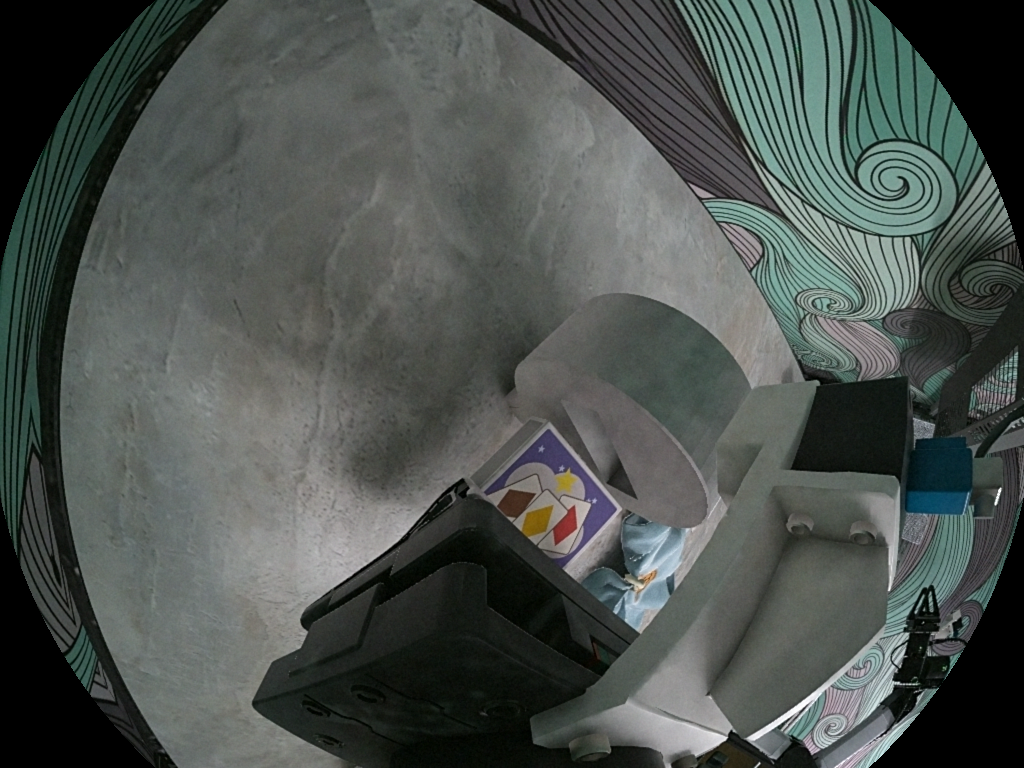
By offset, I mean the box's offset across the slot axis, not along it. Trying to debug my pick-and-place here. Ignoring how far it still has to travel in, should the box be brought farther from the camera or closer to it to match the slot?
Closer
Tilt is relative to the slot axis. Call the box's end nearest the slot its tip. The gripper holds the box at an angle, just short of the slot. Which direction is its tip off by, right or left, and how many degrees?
Right, 2 degrees
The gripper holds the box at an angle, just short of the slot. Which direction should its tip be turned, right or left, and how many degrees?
Left, 2 degrees
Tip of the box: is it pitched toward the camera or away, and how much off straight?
Toward, 4°
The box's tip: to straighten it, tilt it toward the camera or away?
Away, by 4°.
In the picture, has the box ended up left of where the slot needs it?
Yes
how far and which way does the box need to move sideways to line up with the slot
5 mm right
